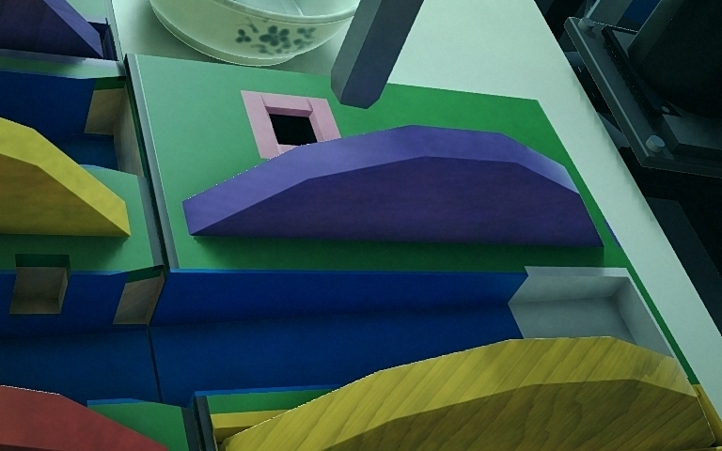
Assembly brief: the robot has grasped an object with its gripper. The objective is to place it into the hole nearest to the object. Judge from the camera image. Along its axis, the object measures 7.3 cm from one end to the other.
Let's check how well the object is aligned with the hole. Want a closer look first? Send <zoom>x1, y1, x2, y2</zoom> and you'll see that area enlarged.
<zoom>160, 0, 430, 270</zoom>
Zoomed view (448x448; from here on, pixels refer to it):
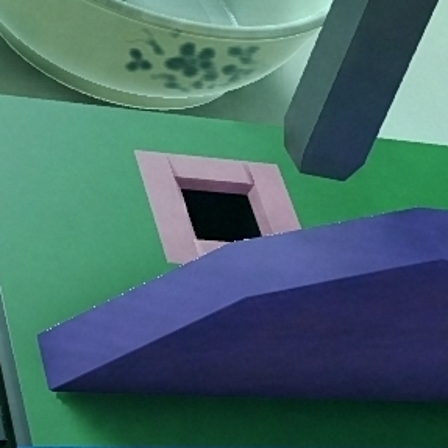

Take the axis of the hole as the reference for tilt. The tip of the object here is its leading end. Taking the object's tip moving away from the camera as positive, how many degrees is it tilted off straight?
-12°

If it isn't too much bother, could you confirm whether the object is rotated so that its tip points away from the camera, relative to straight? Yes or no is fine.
No
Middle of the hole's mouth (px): [225, 210]
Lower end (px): [313, 164]
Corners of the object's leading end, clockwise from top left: [279, 144], [329, 155], [348, 185], [297, 175]
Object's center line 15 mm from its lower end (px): [352, 74]
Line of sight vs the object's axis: 67°
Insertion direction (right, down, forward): [-0.36, 0.66, 0.66]
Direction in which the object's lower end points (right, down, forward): [-0.37, 0.78, 0.50]
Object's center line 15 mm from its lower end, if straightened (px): [351, 85]
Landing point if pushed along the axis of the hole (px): [281, 233]
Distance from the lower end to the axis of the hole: 9.1 mm
